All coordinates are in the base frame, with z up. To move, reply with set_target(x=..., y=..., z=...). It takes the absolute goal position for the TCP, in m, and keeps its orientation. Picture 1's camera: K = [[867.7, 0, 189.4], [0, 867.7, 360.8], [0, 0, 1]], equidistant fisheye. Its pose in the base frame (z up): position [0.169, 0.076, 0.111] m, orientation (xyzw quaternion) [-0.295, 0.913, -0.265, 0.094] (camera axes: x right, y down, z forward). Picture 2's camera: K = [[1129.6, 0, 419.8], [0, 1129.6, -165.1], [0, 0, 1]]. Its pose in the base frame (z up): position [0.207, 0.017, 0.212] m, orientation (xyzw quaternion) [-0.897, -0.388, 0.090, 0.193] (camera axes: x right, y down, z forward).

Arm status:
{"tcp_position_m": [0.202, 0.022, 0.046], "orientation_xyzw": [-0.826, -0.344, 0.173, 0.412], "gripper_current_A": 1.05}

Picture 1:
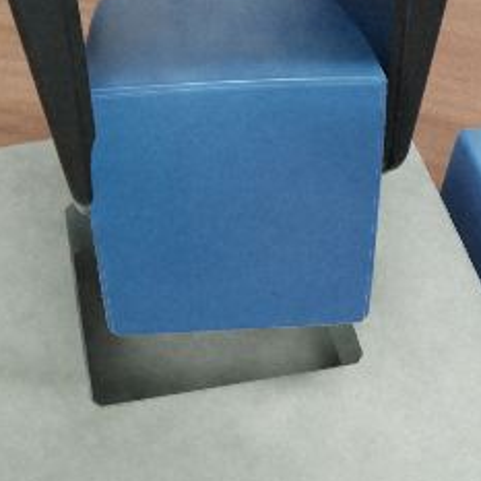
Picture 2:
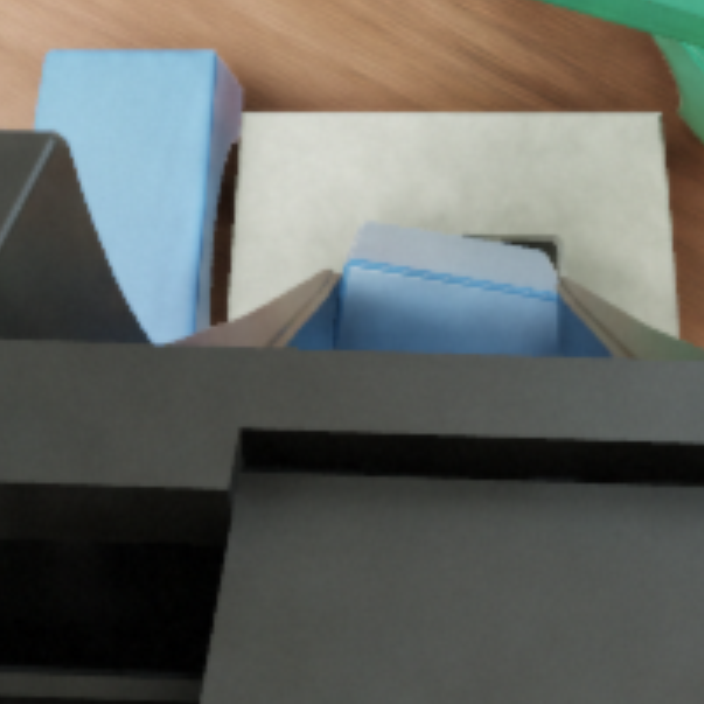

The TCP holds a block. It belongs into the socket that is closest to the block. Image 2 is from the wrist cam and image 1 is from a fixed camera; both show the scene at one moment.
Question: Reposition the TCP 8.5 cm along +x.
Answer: set_target(x=0.287, y=0.022, z=0.046)
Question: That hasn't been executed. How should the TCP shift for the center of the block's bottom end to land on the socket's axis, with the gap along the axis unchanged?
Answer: set_target(x=0.206, y=0.023, z=0.046)
